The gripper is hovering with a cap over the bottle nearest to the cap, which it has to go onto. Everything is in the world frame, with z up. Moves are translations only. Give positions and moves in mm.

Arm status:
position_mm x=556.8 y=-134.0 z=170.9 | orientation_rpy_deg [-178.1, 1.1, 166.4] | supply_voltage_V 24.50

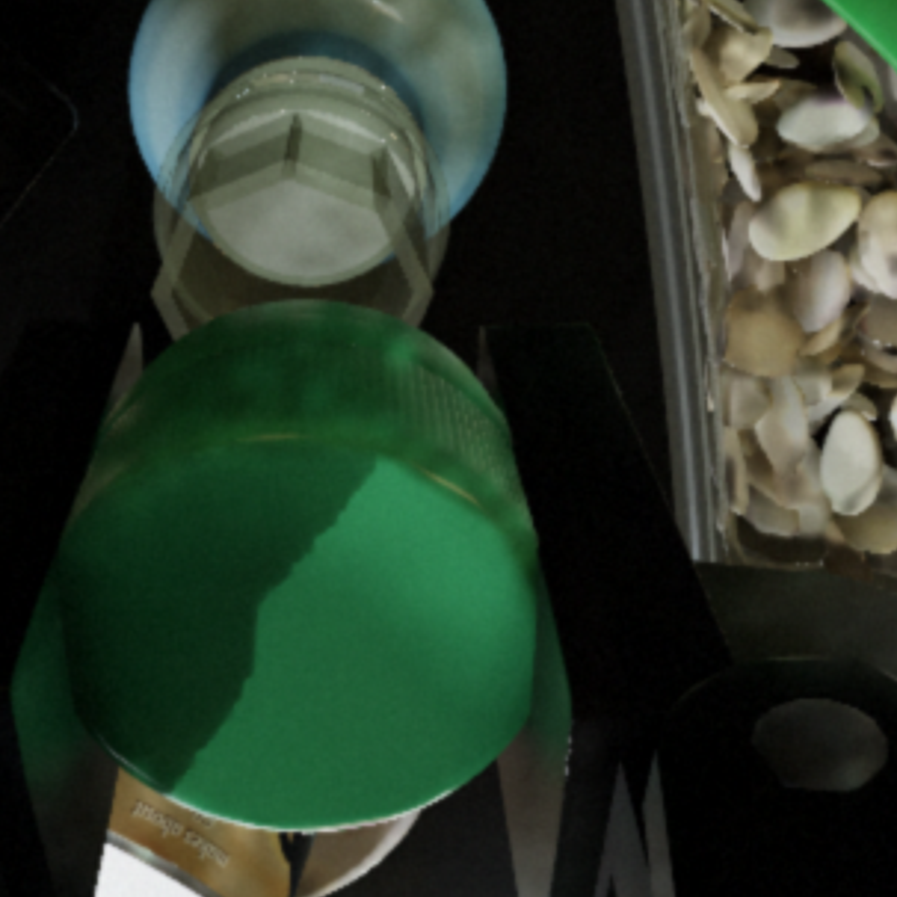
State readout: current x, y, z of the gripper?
x=556.8 y=-134.0 z=170.9

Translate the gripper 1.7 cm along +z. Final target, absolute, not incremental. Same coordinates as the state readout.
x=556.8 y=-134.0 z=187.9

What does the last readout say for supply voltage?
24.50 V
